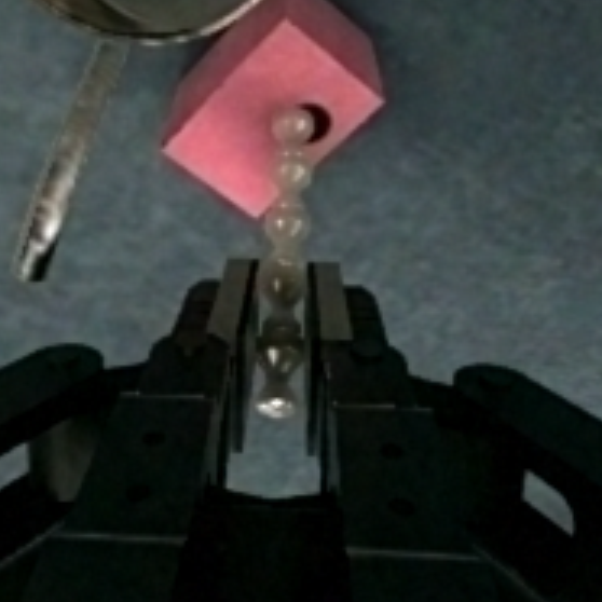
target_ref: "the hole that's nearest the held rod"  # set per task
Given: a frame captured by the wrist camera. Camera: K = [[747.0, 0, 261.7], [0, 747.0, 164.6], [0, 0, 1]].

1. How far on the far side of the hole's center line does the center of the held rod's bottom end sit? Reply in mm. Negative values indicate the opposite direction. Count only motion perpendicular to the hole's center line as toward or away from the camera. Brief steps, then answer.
Leading end at (293, 119), hole at (308, 123)
Gap along the axis ≈ 2.0 mm
Pushed straight in, it lands at (293, 115)
Its miss has a component of 8.3 px nearer to the camera
Scale that way ≈ 3.24 px/mm
Offset = 8.3 / 3.24 = 2.6 mm
Answer: -2.6

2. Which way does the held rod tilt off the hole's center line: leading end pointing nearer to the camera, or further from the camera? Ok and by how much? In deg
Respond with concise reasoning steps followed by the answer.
If it were straight, the held rod would be seen about 29° from end-on
It's seen about 47° from end-on
Its tail end leans 47 - 29 = 18° further from the camera, so its leading end points nearer to the camera
Answer: 18 degrees nearer

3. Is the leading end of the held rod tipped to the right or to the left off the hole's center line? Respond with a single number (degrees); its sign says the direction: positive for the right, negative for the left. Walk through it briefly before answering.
Leading end at (293, 119)
50 mm back along its center line: (283, 282)
If it were straight, that would be at (292, 235)
The difference has a component of 10.9 px to the left
At about 4.61 px/mm, that's 10.9 / 4.61 = 2.4 mm
Its tail end leans asin(2.4 / 50) = 3° that way, so its leading end points to the right
Answer: 3

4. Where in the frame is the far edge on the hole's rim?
(308, 142)

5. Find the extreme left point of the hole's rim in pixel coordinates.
(286, 124)

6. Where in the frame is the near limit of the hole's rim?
(308, 104)

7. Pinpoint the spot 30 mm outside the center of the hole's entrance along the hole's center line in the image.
(310, 186)

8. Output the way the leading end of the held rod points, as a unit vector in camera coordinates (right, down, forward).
[0.07, -0.77, 0.64]
